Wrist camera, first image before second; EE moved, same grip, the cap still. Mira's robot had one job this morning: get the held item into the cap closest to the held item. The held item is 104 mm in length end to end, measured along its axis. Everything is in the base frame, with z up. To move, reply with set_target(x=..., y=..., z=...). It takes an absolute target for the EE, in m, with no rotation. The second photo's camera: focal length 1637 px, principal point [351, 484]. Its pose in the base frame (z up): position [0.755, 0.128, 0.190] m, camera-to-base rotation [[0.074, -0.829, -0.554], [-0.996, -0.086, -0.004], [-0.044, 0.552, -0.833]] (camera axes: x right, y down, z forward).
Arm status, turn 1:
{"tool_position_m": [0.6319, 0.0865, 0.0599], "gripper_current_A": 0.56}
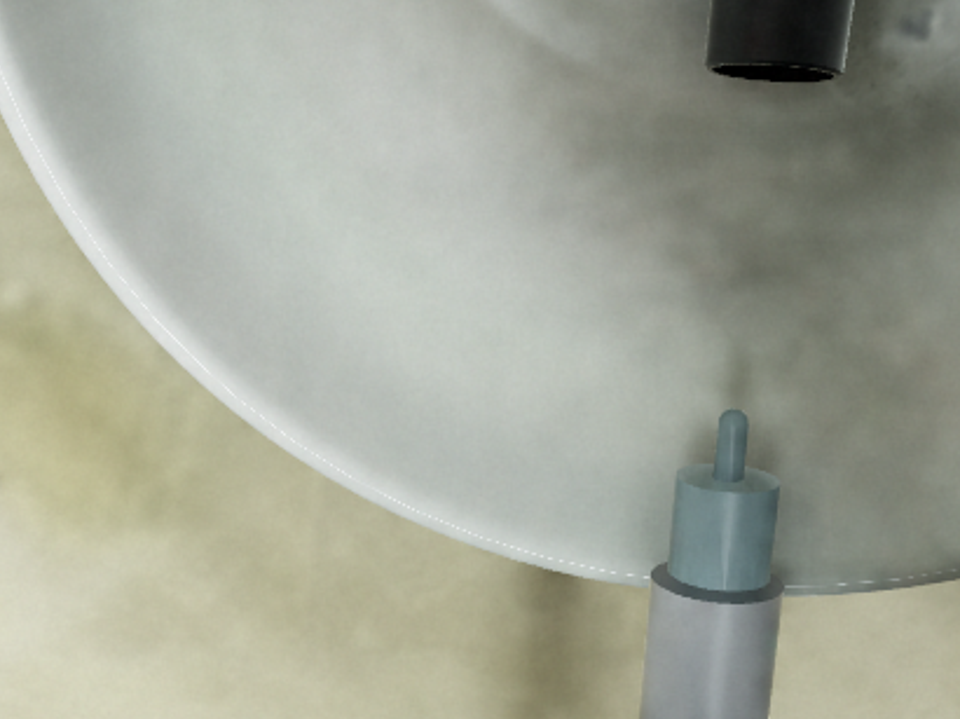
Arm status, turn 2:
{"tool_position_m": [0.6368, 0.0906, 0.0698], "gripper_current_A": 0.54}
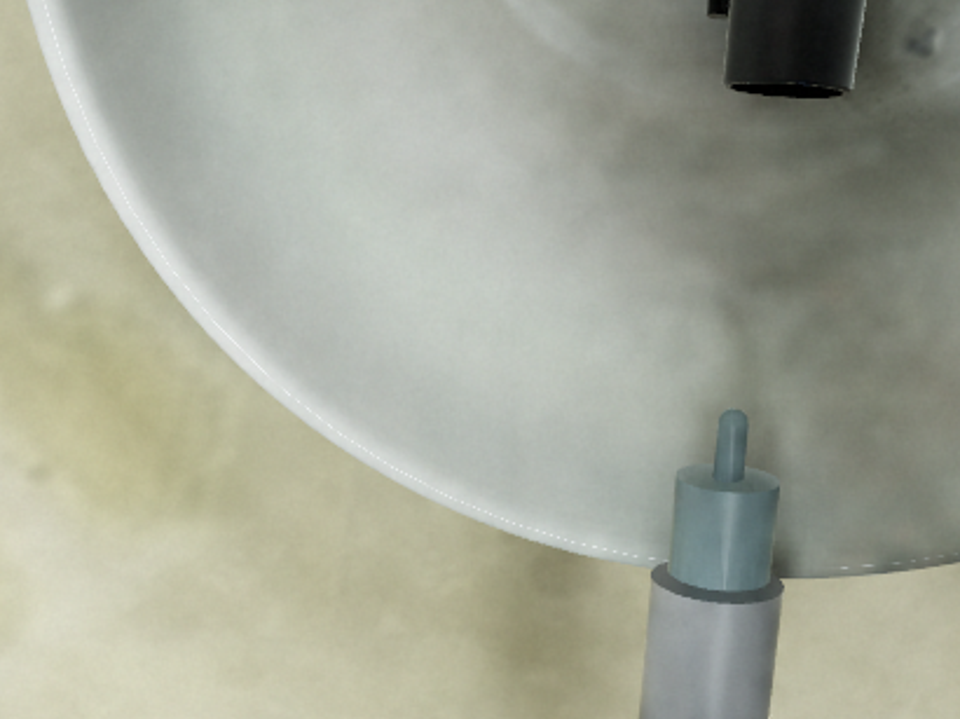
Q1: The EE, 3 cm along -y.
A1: set_target(x=0.6368, y=0.0606, z=0.0698)

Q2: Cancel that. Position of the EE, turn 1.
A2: [0.6319, 0.0865, 0.0599]
